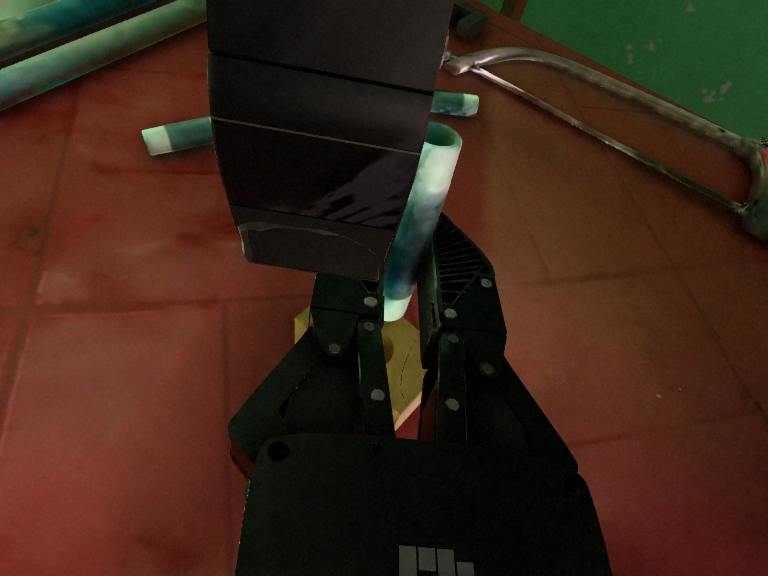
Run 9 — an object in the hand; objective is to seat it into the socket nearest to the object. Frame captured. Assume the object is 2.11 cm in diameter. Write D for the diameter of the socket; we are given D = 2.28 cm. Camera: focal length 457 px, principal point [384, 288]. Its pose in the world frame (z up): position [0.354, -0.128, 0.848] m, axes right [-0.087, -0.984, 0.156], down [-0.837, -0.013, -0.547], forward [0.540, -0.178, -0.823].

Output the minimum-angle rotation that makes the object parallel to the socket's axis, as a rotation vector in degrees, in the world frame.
[-3, -9, 0]
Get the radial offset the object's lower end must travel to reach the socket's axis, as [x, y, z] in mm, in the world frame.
[-6.1, 2.1, 0.0]
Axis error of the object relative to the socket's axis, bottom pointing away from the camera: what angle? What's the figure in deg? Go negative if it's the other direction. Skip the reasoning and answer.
-9.8
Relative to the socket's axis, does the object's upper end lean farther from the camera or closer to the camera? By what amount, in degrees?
farther, 9.8 degrees
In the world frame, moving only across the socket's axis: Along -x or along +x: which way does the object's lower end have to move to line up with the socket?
-x
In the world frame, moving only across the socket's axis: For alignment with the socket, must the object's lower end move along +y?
yes
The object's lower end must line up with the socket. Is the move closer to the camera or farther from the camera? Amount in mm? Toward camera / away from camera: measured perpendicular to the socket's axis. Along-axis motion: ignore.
closer, 6 mm
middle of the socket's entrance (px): [373, 347]
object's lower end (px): [385, 306]
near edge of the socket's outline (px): [367, 366]
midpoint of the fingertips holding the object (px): [401, 227]
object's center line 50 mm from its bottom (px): [408, 228]
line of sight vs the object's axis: 42.3 degrees
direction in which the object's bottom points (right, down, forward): [-0.18, 0.68, 0.71]
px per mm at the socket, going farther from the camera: 1.7
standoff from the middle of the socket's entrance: 34 mm
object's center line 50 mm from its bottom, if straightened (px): [405, 242]
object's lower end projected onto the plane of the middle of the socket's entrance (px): [376, 337]
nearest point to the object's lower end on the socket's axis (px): [382, 317]
